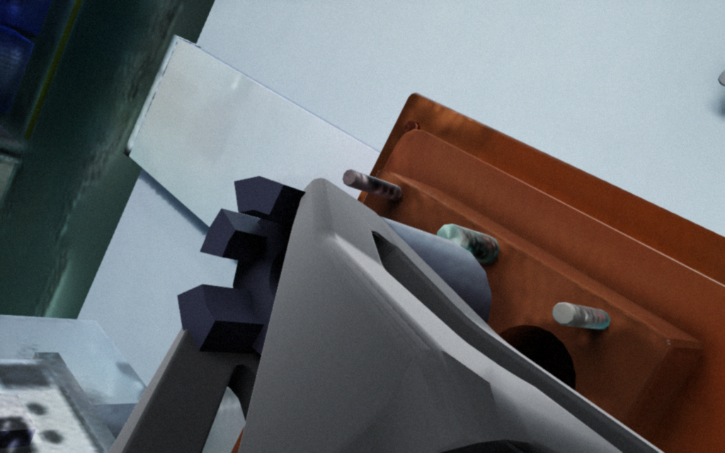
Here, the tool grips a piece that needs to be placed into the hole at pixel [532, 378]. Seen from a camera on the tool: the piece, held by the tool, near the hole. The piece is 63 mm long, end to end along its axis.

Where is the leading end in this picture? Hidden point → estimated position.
[434, 303]

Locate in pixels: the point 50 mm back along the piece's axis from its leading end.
[294, 280]

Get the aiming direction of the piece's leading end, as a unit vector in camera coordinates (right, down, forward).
[0.55, 0.17, 0.82]

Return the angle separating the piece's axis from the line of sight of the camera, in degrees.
28 degrees

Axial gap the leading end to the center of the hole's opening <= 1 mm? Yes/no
no

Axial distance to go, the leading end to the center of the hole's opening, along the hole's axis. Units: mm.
56.9 mm

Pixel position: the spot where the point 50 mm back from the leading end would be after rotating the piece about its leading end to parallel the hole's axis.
[275, 281]

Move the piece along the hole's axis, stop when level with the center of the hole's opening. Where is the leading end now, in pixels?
[540, 318]

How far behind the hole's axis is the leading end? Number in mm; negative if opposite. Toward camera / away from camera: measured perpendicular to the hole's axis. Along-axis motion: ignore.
-2.0

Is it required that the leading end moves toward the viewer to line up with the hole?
no
